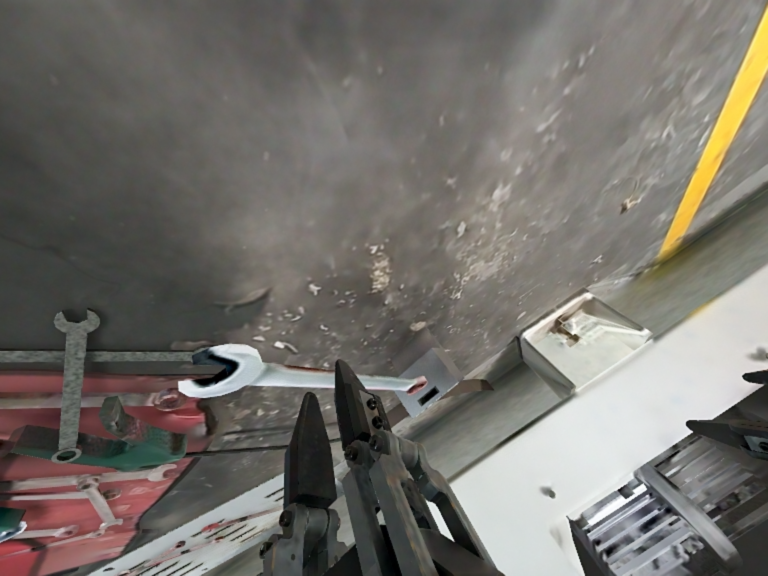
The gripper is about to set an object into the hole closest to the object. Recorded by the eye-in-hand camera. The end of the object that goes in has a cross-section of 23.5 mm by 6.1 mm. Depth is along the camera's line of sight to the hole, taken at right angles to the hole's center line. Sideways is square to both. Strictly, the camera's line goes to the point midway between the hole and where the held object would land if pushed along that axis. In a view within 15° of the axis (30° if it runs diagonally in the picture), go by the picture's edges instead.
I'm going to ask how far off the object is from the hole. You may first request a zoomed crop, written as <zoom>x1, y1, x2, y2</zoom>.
<zoom>380, 320, 480, 420</zoom>
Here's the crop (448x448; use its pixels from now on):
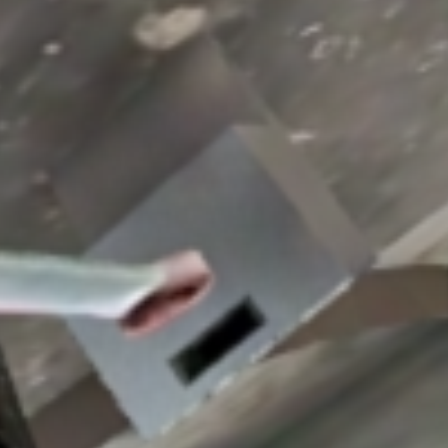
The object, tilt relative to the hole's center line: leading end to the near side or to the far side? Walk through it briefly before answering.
Leading end at (183, 295)
50 mm back along its center line: (78, 288)
If it were straight, that would be at (102, 328)
The difference has a component of 8.2 px to the far side
At about 4.7 px/mm, that's 8.2 / 4.7 = 1.7 mm
Its tail end leans asin(1.7 / 50) = 2° that way, so its leading end points to the near side
Answer: Near side
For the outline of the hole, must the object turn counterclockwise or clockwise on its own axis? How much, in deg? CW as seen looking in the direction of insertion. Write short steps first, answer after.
Across its leading end, its midline runs from (176, 283) to (191, 306)
Matched to the hole, that would run from (176, 283) to (191, 306)
So it's rolled about 0°
Answer: 0 deg
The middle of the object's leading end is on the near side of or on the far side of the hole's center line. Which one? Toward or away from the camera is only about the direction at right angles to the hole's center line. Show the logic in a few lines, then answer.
Leading end at (183, 295), hole at (216, 341)
Gap along the axis ≈ 35.2 mm
Pushed straight in, it lands at (227, 277)
Its miss has a component of 37.3 px to the near side
Scale that way ≈ 3.72 px/mm
Offset = 37.3 / 3.72 = 10.0 mm
Answer: Near side
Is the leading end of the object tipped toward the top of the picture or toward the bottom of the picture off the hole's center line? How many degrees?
10 deg down
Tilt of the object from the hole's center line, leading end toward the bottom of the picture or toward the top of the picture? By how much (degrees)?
10 deg down
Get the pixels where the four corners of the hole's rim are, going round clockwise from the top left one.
(173, 358), (243, 301), (260, 324), (190, 381)
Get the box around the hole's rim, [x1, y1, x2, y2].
[173, 301, 260, 381]
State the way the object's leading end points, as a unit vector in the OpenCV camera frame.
[0.53, 0.31, 0.79]
